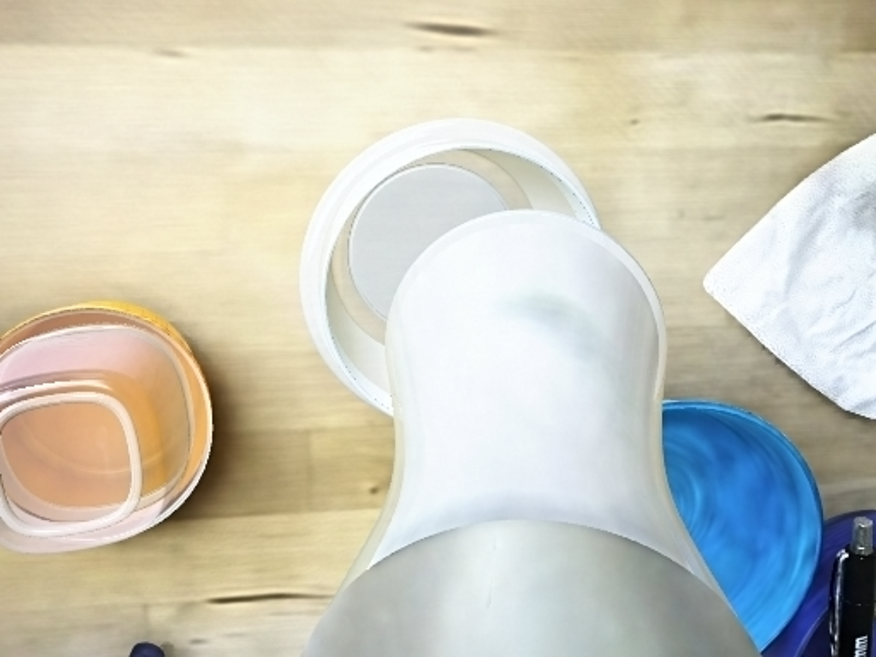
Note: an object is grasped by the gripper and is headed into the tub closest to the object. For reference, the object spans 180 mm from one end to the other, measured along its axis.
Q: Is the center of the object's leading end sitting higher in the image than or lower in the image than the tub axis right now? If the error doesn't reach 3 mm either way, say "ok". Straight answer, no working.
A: Higher
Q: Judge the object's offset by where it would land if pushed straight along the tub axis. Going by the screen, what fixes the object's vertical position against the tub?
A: Bring it lower
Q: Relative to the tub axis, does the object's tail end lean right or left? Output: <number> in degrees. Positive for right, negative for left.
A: -14
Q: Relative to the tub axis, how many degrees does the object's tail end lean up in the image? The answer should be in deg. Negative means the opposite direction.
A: -1
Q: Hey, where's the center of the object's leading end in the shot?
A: [524, 347]
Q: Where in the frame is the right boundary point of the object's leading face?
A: [665, 350]
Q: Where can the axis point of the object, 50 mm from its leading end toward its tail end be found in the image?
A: [525, 435]
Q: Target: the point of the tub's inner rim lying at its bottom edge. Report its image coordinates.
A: [468, 430]
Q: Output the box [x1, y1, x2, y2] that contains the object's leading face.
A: [387, 209, 665, 474]
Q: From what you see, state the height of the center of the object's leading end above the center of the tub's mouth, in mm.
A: 66 mm
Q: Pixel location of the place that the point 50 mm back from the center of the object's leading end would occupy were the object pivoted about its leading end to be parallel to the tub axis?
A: [594, 428]
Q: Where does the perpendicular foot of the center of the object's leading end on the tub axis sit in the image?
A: [526, 363]
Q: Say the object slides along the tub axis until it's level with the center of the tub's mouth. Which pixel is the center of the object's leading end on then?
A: [468, 281]
